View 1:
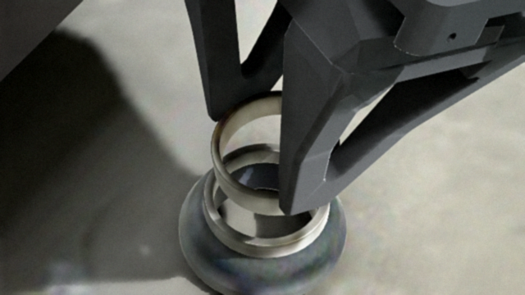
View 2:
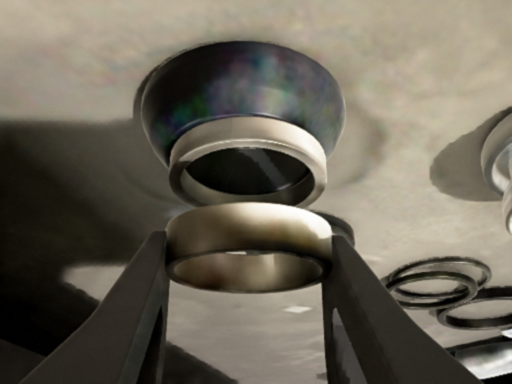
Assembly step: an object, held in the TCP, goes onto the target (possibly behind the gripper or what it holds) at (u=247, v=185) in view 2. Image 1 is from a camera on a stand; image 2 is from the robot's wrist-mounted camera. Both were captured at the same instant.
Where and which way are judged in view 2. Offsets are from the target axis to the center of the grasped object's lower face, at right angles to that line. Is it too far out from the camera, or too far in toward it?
Too far in toward the camera, 2.8 mm.
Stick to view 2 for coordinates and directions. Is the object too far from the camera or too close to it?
Too close to the camera, by 2.8 mm.
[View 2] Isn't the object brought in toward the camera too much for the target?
Yes
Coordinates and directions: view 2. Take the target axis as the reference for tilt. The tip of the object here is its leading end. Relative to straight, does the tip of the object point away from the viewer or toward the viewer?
toward
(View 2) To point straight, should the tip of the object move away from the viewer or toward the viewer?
away
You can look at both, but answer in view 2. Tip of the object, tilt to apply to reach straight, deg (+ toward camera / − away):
-7°
